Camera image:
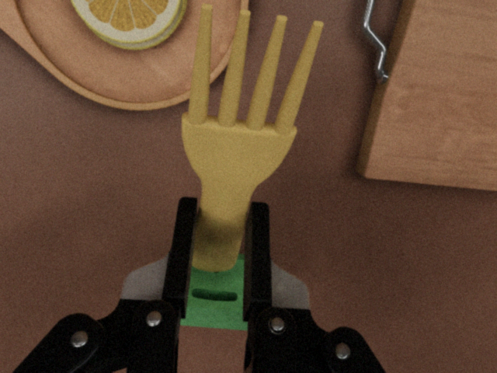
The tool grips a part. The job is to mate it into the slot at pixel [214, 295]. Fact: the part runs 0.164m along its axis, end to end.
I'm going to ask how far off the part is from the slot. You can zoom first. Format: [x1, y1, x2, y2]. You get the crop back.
[130, 160, 300, 330]
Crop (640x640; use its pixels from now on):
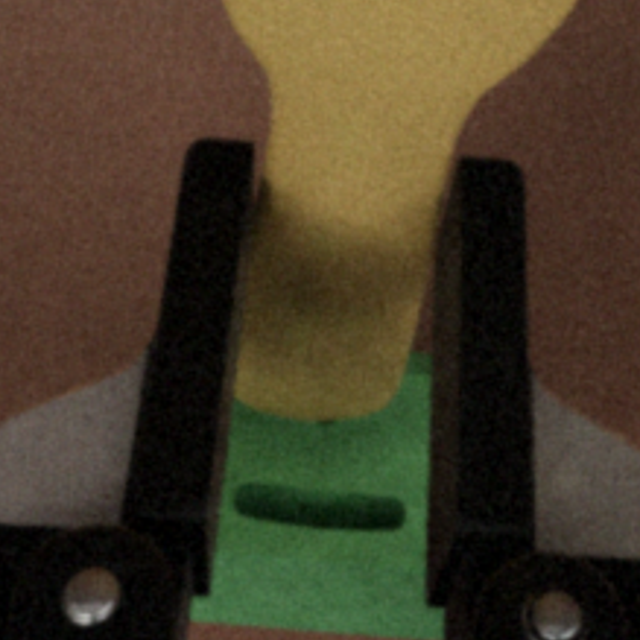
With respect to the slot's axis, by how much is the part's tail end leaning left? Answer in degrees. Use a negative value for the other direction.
1
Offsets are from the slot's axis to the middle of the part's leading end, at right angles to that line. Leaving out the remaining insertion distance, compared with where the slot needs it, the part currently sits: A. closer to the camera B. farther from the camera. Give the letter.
B
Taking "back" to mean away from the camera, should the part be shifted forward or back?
forward
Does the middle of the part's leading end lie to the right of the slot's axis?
no
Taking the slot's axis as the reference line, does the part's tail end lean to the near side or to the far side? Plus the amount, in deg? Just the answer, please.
11 degrees to the near side
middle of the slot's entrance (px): [320, 509]
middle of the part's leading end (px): [307, 409]
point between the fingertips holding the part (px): [351, 198]
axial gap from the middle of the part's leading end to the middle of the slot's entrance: 2 mm
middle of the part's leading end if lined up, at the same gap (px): [322, 503]
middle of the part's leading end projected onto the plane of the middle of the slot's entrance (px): [305, 416]
